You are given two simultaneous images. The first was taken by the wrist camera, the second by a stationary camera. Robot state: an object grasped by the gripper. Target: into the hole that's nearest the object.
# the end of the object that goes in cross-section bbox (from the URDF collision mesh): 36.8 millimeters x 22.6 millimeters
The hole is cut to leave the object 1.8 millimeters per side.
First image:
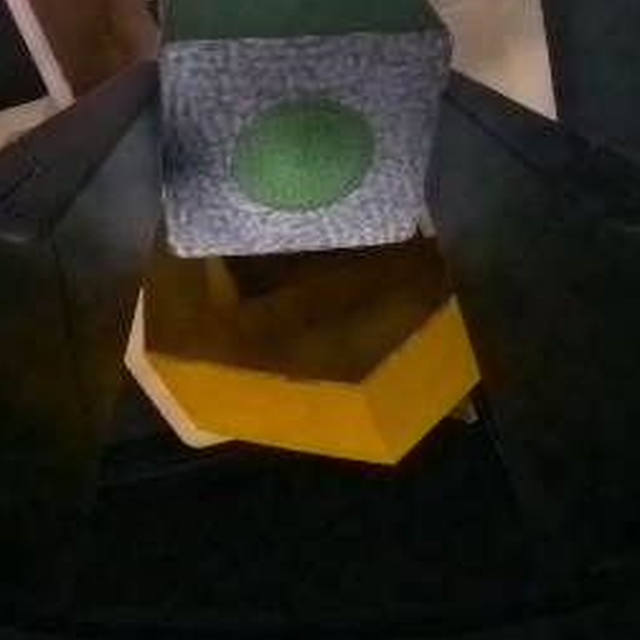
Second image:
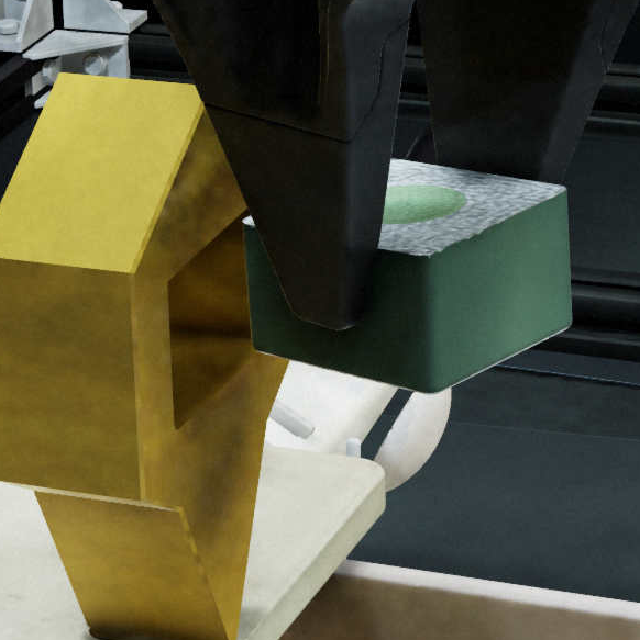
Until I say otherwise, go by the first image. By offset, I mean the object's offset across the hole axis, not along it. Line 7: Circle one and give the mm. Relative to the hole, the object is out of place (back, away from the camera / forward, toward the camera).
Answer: Forward, toward the camera, 10.8 mm
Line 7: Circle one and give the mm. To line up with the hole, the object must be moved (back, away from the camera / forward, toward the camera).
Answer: Back, away from the camera, 10.8 mm
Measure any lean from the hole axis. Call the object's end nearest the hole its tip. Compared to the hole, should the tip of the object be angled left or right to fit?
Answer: Right.
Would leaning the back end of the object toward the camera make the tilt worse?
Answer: Yes
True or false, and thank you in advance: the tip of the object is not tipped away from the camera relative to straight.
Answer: False
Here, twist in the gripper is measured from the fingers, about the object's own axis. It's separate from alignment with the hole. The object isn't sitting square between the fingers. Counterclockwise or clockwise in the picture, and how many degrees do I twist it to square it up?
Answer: Clockwise, 5.5°
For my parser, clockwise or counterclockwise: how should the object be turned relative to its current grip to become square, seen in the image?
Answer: clockwise
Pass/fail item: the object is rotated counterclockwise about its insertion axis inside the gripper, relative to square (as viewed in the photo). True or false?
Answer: True
